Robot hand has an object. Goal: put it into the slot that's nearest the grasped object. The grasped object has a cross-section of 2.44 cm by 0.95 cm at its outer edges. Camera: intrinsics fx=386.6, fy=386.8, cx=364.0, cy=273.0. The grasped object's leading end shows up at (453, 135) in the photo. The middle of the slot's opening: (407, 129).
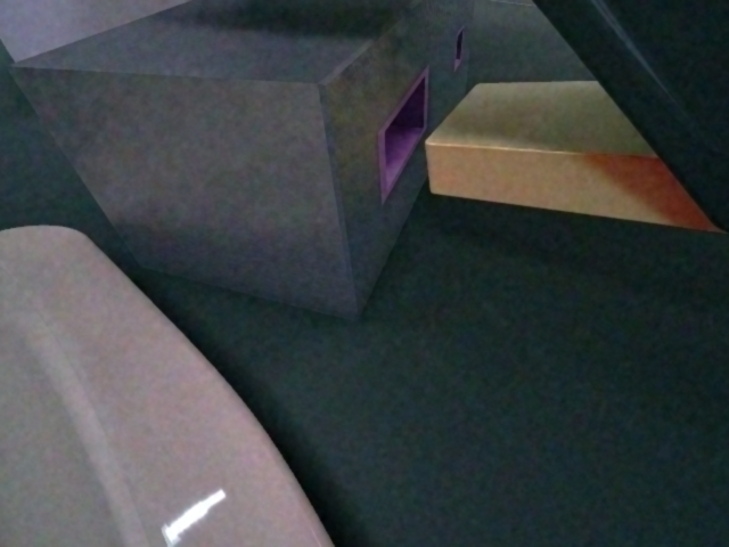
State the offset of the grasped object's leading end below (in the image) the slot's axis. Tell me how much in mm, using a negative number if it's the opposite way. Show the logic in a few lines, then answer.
Leading end at (453, 135), slot at (407, 129)
Gap along the axis ≈ 9.0 mm
Pushed straight in, it lands at (407, 131)
Its miss has a component of 1.7 px toward the bottom of the picture
Scale that way ≈ 5.56 px/mm
Offset = 1.7 / 5.56 = 0.3 mm
So: 0.3
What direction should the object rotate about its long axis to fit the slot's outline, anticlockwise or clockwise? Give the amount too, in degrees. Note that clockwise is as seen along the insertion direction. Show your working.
Across its leading end, its midline runs from (452, 110) to (455, 159)
Matched to the slot, that would run from (452, 109) to (455, 159)
So it's rolled about 2° anticlockwise
So: Clockwise, 2°
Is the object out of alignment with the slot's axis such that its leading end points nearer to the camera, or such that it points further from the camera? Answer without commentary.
Further
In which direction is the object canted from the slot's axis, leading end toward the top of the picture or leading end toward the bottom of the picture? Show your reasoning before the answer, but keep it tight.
Leading end at (453, 135)
20 mm back along its center line: (572, 141)
If it were straight, that would be at (571, 146)
The difference has a component of 4.8 px toward the top of the picture
At about 6.59 px/mm, that's 4.8 / 6.59 = 0.7 mm
Its tail end leans asin(0.7 / 20) = 2° that way, so its leading end points toward the bottom of the picture
So: Down
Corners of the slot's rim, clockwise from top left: (425, 75), (423, 127), (387, 190), (384, 132)
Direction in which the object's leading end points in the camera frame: [-0.83, -0.23, 0.51]
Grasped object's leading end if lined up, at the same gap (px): (454, 133)
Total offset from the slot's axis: 0.4 mm
